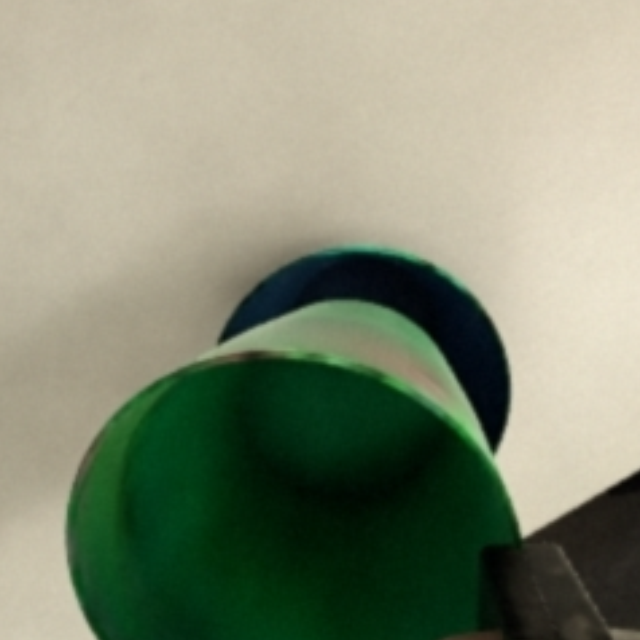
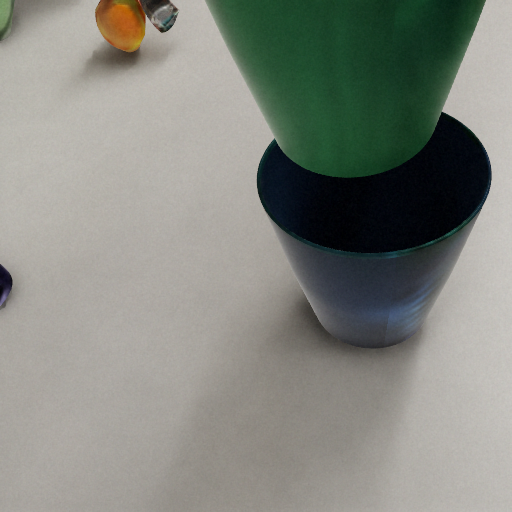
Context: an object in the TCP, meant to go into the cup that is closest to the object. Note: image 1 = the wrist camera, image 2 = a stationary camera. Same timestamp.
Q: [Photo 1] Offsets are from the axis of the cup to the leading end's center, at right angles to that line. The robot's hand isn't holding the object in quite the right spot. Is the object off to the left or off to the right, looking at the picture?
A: It's off to the left.
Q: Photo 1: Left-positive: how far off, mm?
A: 2.8 mm
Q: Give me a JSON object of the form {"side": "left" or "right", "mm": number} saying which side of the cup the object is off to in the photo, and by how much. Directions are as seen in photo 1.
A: {"side": "left", "mm": 2.8}
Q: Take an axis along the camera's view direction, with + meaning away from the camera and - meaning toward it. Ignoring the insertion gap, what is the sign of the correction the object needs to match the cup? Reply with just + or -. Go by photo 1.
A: +
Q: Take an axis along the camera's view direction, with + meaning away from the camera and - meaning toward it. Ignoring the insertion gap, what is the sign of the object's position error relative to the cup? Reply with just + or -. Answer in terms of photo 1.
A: -
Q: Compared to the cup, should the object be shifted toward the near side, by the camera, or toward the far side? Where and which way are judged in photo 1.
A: Toward the far side, 4.8 mm.
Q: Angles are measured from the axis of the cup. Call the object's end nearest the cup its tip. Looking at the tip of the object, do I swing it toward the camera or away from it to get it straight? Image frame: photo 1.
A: Away
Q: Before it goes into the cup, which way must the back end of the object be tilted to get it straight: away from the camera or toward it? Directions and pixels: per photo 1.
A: The back end must be tilted 4° toward the camera.
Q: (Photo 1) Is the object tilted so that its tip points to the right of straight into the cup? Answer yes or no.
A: yes
